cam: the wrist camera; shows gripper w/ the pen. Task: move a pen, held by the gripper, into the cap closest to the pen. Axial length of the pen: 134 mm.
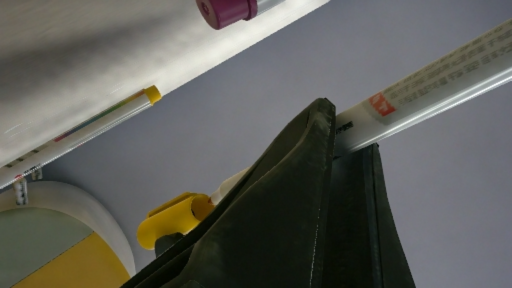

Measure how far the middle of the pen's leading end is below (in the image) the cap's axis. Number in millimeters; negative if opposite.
-1.0
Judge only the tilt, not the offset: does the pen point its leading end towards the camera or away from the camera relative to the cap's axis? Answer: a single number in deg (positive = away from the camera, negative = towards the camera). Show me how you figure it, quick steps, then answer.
If it were straight, the pen would be seen about 35° from end-on
It's seen about 35° from end-on
Its back end leans 35 - 35 = 0°
Answer: 0
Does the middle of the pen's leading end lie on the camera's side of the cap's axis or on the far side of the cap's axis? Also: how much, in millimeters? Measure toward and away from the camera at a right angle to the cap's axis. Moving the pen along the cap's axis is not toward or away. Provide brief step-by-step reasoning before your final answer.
Leading end at (208, 202), cap at (202, 208)
Gap along the axis ≈ 0.8 mm
Pushed straight in, it lands at (207, 202)
Its miss has a component of 6.9 px away from the camera
Scale that way ≈ 2.42 px/mm
Offset = 6.9 / 2.42 = 2.9 mm
Answer: Far side, 2.9 mm
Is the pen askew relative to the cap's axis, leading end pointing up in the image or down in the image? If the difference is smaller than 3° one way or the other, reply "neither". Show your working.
Leading end at (208, 202)
50 mm back along its center line: (302, 154)
If it were straight, that would be at (302, 154)
The difference has a component of 0.5 px down in the image
At about 3.62 px/mm, that's 0.5 / 3.62 = 0.1 mm
Its back end leans asin(0.1 / 50) = 0° that way
Answer: neither
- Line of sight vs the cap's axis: 34°
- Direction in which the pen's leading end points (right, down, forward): [-0.58, 0.34, 0.74]
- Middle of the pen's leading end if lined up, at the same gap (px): (204, 207)
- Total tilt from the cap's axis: 0°
